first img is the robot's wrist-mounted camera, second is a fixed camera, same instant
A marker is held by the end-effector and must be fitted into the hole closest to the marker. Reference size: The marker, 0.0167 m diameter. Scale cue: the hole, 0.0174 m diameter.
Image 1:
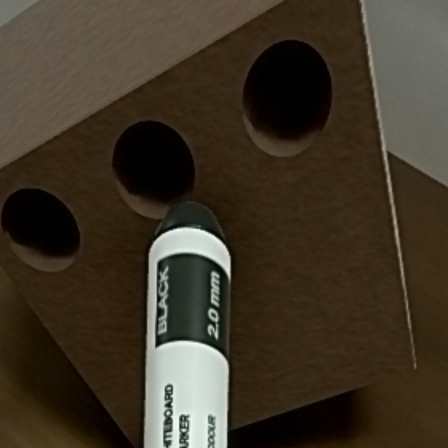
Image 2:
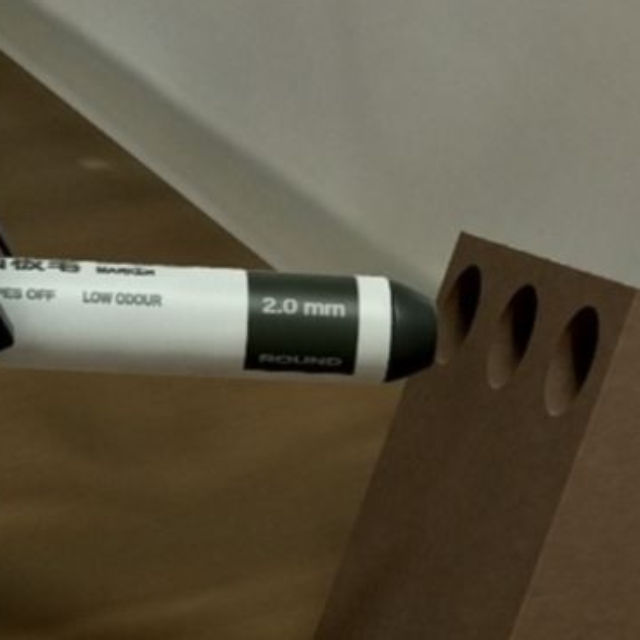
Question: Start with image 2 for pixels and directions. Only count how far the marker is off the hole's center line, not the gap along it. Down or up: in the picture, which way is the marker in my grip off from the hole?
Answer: down
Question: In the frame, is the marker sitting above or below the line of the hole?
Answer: Below
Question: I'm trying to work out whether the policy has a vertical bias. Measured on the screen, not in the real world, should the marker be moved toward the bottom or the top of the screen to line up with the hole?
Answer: Top
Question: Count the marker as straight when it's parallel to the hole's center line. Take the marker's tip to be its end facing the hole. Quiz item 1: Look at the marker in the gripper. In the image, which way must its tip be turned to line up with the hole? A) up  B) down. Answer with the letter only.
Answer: B
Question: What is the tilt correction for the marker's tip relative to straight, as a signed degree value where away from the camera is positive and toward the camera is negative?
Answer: +9°
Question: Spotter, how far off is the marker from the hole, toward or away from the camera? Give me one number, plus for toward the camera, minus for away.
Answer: +7 mm
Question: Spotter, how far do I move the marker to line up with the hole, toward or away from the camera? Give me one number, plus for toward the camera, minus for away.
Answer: -7 mm
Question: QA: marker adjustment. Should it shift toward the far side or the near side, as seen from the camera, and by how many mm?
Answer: Far side, 7 mm
